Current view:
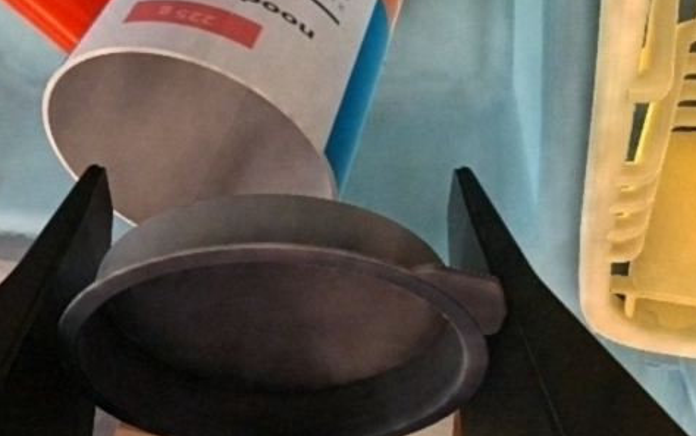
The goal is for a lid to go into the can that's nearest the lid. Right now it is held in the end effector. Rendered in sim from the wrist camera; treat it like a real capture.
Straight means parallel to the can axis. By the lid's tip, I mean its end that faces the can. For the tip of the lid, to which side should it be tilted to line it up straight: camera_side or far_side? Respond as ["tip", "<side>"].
["tip", "camera_side"]

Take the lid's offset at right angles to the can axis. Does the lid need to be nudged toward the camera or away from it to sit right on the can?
Away from it

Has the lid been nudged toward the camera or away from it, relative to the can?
Toward it

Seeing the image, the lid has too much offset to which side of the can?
The right

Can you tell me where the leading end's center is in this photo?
[274, 306]

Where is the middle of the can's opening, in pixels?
[186, 168]

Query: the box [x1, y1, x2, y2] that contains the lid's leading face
[96, 193, 453, 386]

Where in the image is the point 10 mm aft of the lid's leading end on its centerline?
[272, 362]

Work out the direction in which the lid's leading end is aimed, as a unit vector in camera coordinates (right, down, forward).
[0.02, -0.71, 0.70]

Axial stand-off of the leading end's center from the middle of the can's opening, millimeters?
25 mm

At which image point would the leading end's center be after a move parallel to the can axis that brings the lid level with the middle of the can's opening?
[314, 190]

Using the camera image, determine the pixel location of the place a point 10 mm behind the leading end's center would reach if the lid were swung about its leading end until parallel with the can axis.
[256, 361]

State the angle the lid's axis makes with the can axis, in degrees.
15.5°
